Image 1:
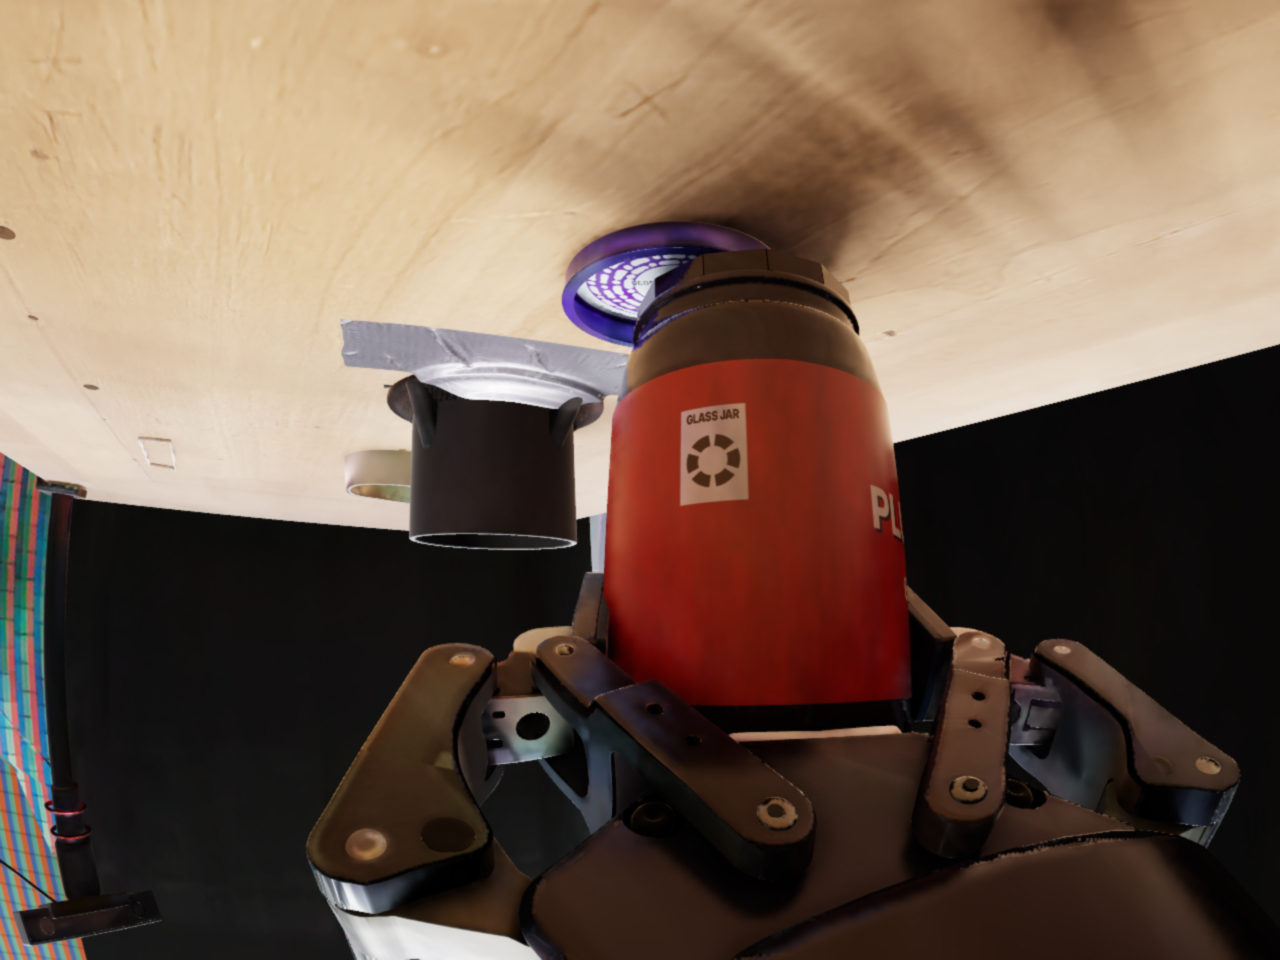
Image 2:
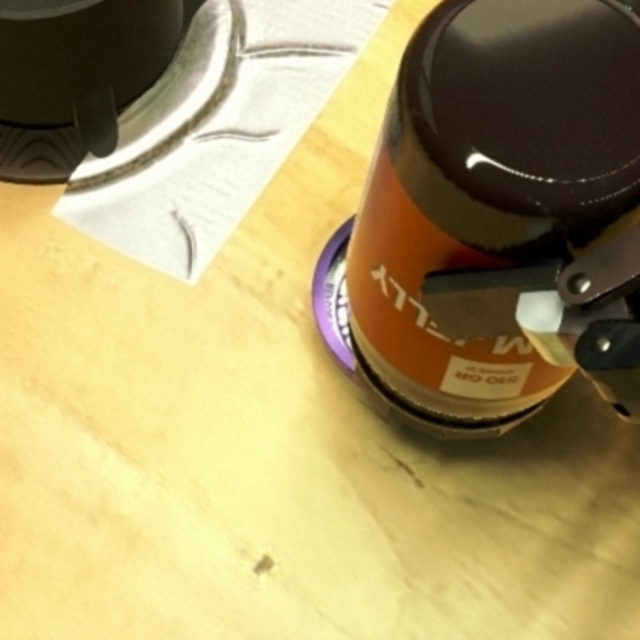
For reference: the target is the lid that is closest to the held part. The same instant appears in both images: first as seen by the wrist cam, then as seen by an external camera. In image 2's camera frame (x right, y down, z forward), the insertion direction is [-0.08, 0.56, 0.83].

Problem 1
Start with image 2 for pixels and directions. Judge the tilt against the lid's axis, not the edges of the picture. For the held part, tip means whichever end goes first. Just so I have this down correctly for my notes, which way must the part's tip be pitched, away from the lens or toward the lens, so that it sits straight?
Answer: Away
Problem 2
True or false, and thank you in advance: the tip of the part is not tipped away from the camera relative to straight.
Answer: True
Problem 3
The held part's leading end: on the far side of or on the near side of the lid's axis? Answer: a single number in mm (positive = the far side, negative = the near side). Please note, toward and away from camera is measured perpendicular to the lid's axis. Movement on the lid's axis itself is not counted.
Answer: -19.2
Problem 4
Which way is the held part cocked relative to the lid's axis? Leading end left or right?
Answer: left
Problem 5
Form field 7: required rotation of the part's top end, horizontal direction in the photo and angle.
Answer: Left, 8.1°
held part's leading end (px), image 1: (744, 312)
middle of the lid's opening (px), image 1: (675, 306)
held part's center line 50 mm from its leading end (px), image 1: (752, 481)
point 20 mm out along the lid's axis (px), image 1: (676, 369)
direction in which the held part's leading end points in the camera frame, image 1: [0.03, -0.95, 0.33]
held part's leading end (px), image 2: (455, 344)
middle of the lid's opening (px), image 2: (431, 292)
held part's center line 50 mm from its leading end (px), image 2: (489, 251)
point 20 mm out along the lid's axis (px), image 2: (433, 256)
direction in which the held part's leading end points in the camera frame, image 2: [-0.22, 0.57, 0.80]
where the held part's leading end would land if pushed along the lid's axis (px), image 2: (454, 354)
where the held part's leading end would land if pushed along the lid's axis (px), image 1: (742, 293)
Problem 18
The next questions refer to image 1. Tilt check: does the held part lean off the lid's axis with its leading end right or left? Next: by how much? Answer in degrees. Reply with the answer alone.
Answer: right, 1.0 degrees
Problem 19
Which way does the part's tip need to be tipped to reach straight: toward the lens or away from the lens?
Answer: Toward the lens, by 8.2°.
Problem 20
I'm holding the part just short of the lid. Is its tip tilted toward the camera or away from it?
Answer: Away from the camera.
